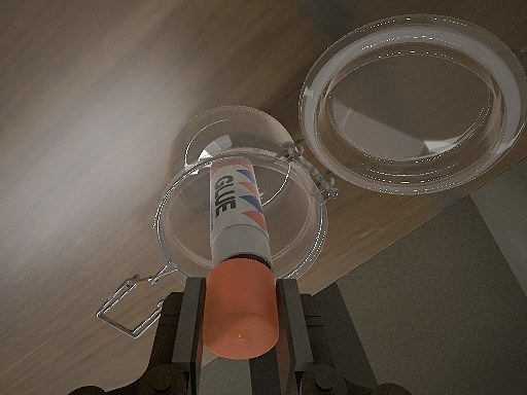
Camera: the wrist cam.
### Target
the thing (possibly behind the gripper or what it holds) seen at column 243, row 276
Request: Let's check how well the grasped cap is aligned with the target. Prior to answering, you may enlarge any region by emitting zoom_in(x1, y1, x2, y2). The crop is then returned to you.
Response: zoom_in(150, 200, 310, 360)
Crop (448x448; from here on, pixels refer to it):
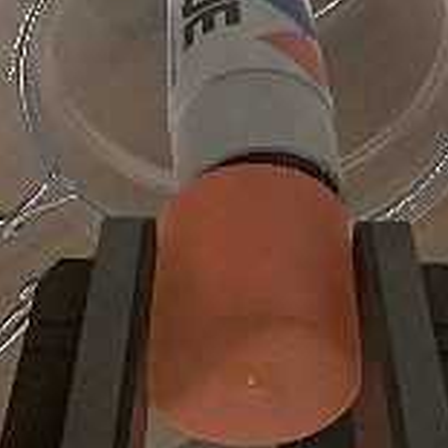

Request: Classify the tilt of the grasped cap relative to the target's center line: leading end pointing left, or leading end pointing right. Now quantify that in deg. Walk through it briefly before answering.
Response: Leading end at (253, 235)
20 mm back along its center line: (254, 352)
If it were straight, that would be at (264, 344)
The difference has a component of 11.3 px left
At about 8.05 px/mm, that's 11.3 / 8.05 = 1.4 mm
Its back end leans asin(1.4 / 20) = 4° that way, so its leading end points right
Final answer: 4° right

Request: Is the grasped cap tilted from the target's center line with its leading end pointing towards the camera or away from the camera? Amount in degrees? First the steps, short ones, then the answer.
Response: Leading end at (253, 235)
20 mm back along its center line: (254, 352)
If it were straight, that would be at (264, 344)
The difference has a component of 8.0 px away from the camera
At about 5.62 px/mm, that's 8.0 / 5.62 = 1.4 mm
Its back end leans asin(1.4 / 20) = 4° that way, so its leading end points towards the camera
Final answer: 4° towards
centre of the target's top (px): (262, 215)
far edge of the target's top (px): (269, 279)
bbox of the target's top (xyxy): [174, 146, 349, 279]
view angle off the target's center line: 41°
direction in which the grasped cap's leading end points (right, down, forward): [-0.05, -0.56, 0.83]
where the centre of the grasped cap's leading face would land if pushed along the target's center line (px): (251, 216)
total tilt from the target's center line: 6°
